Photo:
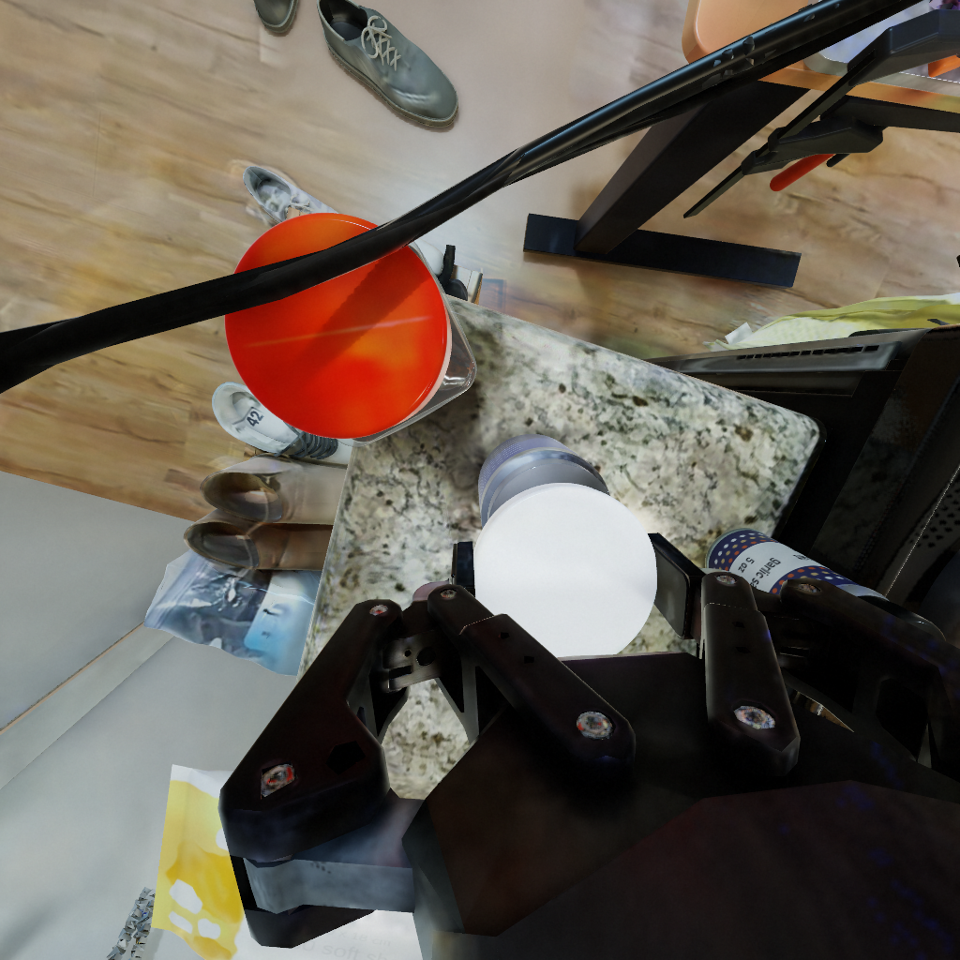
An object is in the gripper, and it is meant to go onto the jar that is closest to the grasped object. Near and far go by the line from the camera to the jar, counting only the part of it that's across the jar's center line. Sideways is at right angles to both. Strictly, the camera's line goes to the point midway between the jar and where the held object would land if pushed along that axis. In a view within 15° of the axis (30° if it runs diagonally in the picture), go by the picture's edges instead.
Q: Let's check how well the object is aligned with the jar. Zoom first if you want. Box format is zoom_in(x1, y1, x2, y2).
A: zoom_in(410, 380, 770, 740)
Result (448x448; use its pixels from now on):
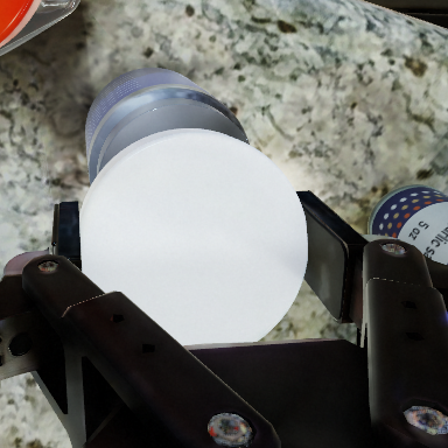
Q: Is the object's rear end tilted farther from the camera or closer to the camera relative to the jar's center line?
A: closer
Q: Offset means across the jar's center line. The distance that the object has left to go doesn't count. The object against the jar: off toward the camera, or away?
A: away
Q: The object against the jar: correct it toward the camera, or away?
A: toward the camera
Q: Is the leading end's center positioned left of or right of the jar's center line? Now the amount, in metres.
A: 0.0061 m left
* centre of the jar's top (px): (177, 182)
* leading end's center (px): (186, 238)
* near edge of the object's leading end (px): (132, 141)
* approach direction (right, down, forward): [-0.03, -0.23, 0.97]
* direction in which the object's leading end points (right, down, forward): [-0.01, -0.05, 1.00]
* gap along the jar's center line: 0.0358 m
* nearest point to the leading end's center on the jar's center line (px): (201, 223)
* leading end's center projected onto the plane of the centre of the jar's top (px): (164, 194)
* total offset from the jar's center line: 0.0065 m
